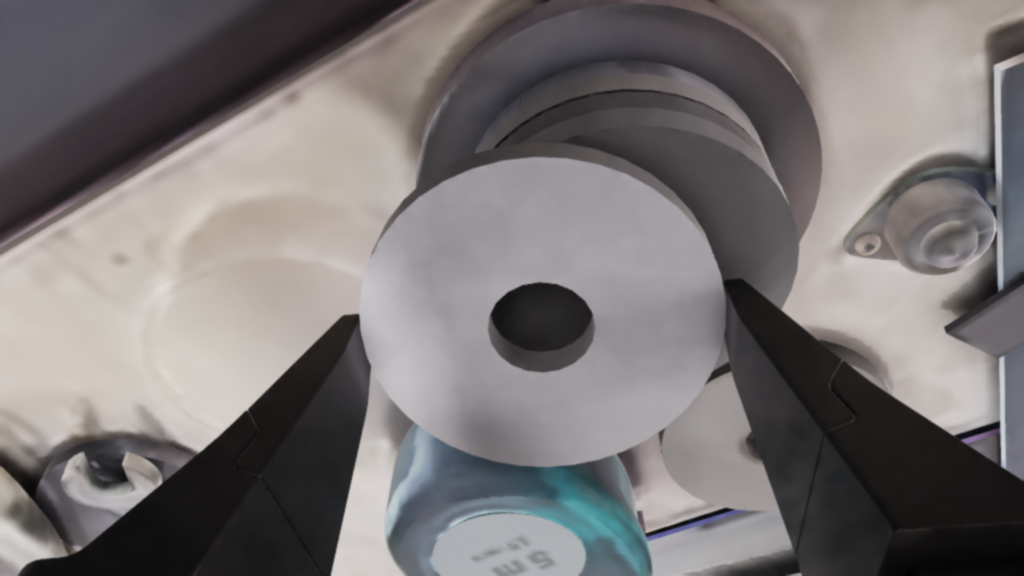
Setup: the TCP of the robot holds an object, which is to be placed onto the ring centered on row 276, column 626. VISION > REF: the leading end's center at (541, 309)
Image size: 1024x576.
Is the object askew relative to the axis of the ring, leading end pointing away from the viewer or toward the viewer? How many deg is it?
away, 9°
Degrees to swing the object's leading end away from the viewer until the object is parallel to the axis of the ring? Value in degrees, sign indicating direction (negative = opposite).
-9
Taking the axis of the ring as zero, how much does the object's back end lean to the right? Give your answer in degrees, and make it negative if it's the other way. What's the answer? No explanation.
0
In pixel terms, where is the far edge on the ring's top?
(631, 393)
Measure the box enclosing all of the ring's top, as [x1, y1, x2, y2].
[457, 125, 799, 393]
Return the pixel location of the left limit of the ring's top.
(458, 291)
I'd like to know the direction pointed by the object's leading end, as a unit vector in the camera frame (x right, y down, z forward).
[0.03, -0.50, 0.86]
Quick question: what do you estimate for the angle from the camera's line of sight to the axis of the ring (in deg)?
39°
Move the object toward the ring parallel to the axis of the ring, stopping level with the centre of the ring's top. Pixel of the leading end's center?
(540, 278)
